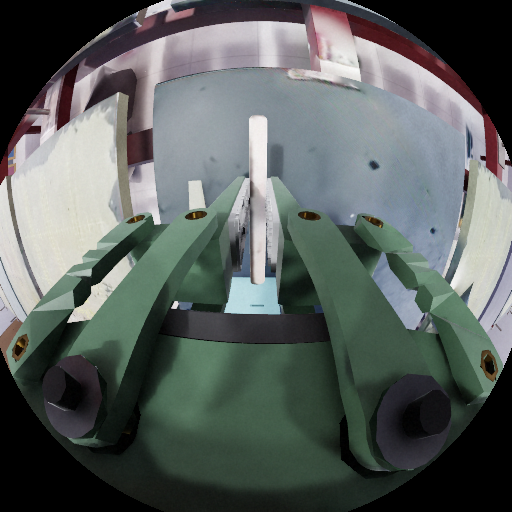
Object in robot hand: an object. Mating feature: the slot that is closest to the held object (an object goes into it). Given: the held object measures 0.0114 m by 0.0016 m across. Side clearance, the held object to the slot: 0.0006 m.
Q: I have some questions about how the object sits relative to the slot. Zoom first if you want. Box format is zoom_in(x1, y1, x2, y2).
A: zoom_in(200, 220, 320, 340)
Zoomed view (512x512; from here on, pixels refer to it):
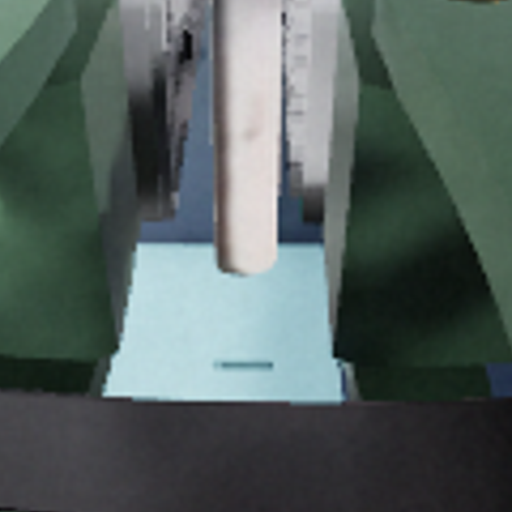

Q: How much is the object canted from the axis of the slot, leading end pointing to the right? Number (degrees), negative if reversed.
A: -0.5

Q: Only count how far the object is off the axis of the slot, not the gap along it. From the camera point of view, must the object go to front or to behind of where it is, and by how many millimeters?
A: To behind, 3.4 mm

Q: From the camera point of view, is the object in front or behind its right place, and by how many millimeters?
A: In front, 3.4 mm

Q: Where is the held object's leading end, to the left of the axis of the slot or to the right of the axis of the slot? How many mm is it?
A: right, 0.6 mm

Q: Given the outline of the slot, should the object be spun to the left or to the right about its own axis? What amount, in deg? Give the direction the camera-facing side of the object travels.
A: Can't tell exactly from this view: somewhere between 16.0° left and 13.0° right. I'd look again from closer, or from another side.
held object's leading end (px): (245, 274)
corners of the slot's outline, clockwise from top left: (212, 360), (272, 360), (273, 369), (211, 369)
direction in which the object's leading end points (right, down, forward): [0.00, 0.90, 0.43]
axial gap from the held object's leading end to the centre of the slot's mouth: 25.2 mm
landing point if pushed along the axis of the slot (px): (245, 375)
